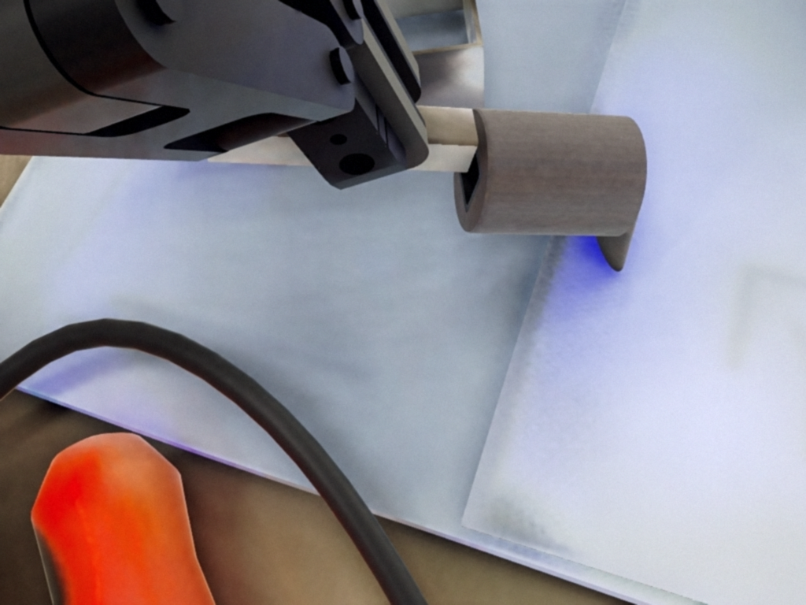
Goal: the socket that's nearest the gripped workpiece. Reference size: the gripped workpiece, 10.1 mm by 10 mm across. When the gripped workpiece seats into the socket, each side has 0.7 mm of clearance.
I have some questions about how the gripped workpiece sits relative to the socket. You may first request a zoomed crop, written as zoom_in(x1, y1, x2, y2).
zoom_in(320, 0, 570, 250)
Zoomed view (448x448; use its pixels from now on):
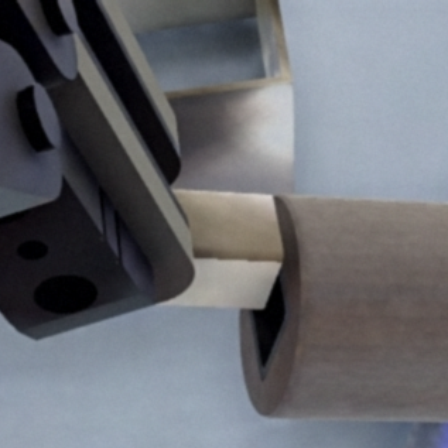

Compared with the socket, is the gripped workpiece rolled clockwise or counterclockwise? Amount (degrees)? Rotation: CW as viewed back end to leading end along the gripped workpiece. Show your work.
Across its leading end, its midline runs from (261, 221) to (273, 285)
Matched to the socket, that would run from (261, 220) to (273, 285)
So it's rolled about 0°
Answer: 0 degrees

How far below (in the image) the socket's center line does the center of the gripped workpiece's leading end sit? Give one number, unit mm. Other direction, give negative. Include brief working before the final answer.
Leading end at (267, 252), socket at (267, 307)
Gap along the axis ≈ 2.1 mm
Pushed straight in, it lands at (283, 253)
Its miss has a component of 54.5 px toward the top of the picture
Scale that way ≈ 8.37 px/mm
Offset = 54.5 / 8.37 = 6.5 mm
Answer: -6.5

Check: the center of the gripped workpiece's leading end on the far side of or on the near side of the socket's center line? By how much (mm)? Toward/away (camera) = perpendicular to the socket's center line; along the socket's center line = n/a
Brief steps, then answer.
Leading end at (267, 252), socket at (267, 307)
Gap along the axis ≈ 2.1 mm
Pushed straight in, it lands at (283, 253)
Its miss has a component of 13.2 px to the near side
Scale that way ≈ 2.32 px/mm
Offset = 13.2 / 2.32 = 5.7 mm
Answer: 5.7 mm to the near side
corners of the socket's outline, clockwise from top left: (272, 241), (286, 314), (263, 372), (250, 300)
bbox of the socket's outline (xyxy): [250, 241, 286, 372]
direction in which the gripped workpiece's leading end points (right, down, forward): [0.98, 0.01, 0.22]
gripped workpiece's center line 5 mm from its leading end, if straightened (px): (226, 250)
